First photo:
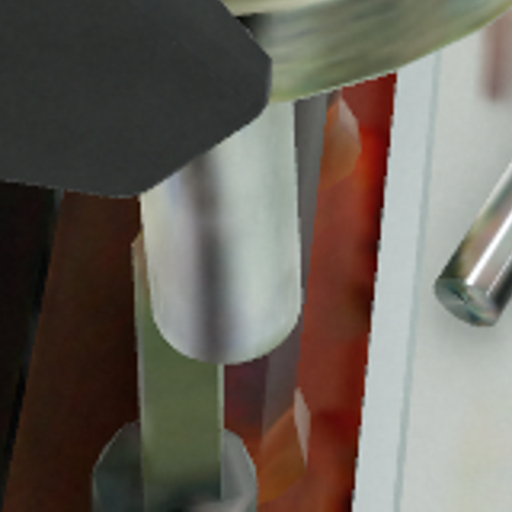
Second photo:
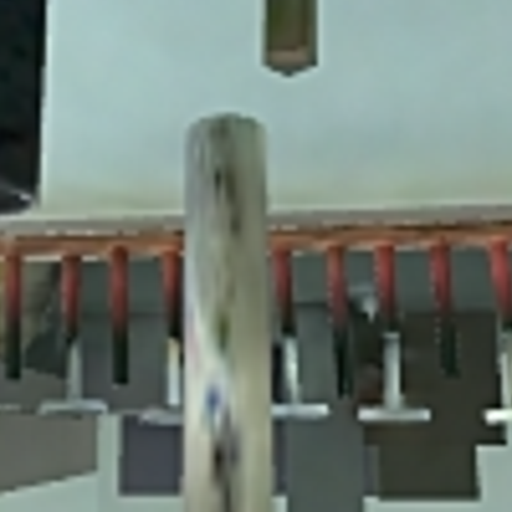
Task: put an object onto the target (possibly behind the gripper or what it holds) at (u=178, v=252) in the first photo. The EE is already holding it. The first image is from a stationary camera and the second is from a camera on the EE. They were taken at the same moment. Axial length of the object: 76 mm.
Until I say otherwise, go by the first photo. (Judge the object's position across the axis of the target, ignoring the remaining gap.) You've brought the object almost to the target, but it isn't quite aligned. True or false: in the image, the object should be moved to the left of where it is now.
True
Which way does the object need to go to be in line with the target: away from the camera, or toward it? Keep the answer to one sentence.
It needs to go away from the camera.
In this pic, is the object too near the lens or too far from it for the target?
Too near
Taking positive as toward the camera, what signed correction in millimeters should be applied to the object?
-10.2 mm
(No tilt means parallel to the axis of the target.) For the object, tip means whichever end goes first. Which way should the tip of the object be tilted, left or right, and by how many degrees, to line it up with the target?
Left, 5 degrees
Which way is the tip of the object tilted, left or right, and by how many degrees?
Right, 5 degrees
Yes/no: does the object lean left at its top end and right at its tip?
yes
